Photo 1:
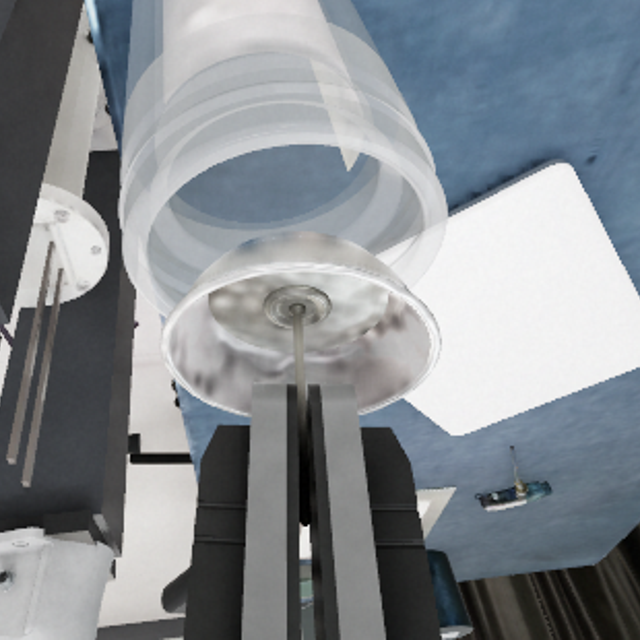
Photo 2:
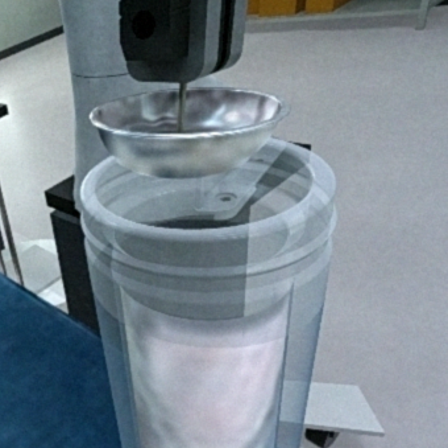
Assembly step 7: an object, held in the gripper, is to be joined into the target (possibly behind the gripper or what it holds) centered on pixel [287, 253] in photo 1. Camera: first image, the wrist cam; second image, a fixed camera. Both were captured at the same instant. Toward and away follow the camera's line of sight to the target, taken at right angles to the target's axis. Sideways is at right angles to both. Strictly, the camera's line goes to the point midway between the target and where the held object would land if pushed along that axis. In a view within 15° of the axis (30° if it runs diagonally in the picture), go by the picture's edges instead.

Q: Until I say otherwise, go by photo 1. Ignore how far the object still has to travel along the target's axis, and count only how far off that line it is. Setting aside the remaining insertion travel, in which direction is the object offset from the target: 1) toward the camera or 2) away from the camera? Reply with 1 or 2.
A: 2
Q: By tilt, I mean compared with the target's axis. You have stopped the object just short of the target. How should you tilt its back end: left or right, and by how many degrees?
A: Right, 6.8°
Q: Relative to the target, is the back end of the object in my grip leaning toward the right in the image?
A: No
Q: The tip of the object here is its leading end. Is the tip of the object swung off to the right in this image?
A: Yes.
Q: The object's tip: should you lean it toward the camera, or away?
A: toward
